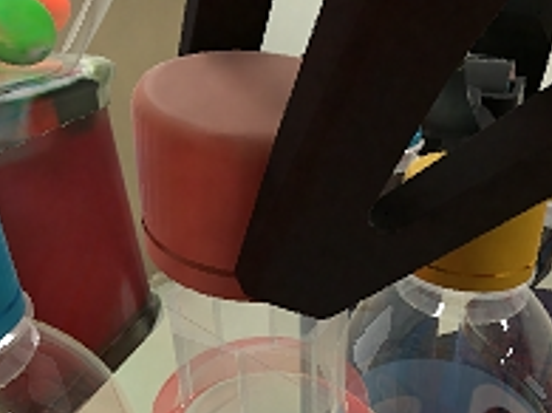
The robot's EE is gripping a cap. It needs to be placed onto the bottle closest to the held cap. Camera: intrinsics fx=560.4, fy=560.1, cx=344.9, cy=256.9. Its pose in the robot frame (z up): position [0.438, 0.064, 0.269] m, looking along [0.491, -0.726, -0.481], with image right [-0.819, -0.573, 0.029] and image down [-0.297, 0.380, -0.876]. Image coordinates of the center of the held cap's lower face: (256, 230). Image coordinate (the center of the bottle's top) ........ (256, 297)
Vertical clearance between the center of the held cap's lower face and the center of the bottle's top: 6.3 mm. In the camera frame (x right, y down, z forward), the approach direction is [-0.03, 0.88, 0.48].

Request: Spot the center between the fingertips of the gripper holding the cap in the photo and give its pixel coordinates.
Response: (236, 229)

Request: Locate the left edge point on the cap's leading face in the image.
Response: (144, 229)

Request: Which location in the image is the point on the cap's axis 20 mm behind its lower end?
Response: (260, 91)

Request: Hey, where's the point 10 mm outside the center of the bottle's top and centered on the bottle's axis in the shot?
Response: (253, 229)

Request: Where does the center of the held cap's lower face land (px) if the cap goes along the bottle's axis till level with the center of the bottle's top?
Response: (258, 269)

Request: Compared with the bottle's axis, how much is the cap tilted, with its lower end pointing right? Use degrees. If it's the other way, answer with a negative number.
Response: -4

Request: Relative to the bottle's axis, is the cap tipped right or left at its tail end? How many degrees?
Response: right, 4°

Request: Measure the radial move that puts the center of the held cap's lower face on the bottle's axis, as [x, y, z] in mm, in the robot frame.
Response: [-4.8, 5.5, 0.0]

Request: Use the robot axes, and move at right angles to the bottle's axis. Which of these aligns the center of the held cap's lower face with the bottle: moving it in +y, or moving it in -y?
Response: +y

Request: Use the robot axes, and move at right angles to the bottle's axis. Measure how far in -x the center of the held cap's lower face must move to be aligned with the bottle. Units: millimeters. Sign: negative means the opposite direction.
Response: 5

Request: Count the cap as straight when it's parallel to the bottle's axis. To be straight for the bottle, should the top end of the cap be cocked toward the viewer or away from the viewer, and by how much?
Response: Away from the viewer, 9°

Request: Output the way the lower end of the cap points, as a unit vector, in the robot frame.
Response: [0.16, -0.07, -0.98]

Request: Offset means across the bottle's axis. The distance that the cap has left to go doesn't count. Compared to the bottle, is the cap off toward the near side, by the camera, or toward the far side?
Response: Toward the far side, 7 mm.

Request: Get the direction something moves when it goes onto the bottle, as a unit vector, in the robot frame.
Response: [0.00, 0.00, -1.00]
